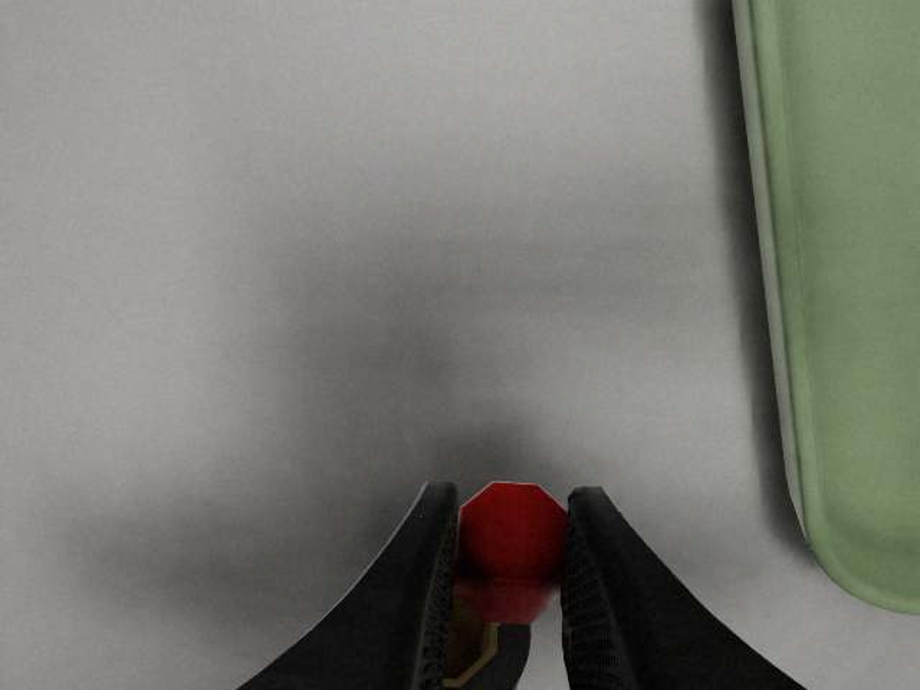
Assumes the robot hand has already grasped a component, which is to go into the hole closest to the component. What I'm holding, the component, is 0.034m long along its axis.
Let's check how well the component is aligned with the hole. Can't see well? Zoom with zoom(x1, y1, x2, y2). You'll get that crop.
zoom(280, 290, 680, 690)
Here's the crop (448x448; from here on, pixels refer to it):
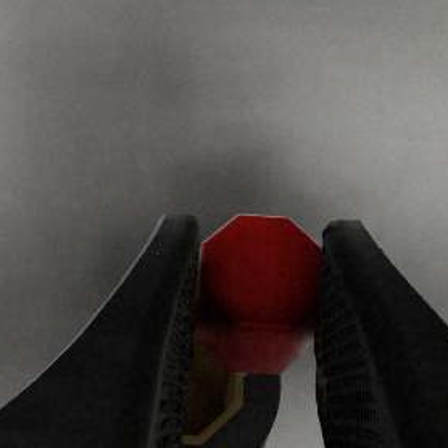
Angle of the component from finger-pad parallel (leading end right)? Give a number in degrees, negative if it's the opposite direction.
-3
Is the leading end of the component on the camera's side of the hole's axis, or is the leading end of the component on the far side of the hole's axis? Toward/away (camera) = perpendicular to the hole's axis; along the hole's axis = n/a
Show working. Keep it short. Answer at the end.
Leading end at [241, 370], hole at [176, 373]
Gap along the axis ≈ 14.5 mm
Pushed straight in, it lands at [232, 404]
Its miss has a component of 17.9 px towards the camera
Scale that way ≈ 5.65 px/mm
Offset = 17.9 / 5.65 = 3.2 mm
Final answer: Camera's side
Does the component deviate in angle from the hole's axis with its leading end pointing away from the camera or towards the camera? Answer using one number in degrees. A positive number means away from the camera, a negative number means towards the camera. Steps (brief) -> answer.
If it were straight, the component would be seen about 23° from end-on
It's seen about 22° from end-on
Its back end leans 23 - 22 = 1° towards the camera, so its leading end points away from the camera
Final answer: 1
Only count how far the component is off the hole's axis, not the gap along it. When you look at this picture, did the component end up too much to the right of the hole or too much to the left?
right
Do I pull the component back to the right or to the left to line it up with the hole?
left
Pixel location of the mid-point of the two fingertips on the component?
[262, 258]
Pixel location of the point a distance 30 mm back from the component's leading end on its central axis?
[261, 283]
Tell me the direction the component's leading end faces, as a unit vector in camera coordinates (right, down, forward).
[-0.05, 0.67, 0.74]
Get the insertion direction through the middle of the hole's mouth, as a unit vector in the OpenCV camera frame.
[-0.07, 0.67, 0.74]
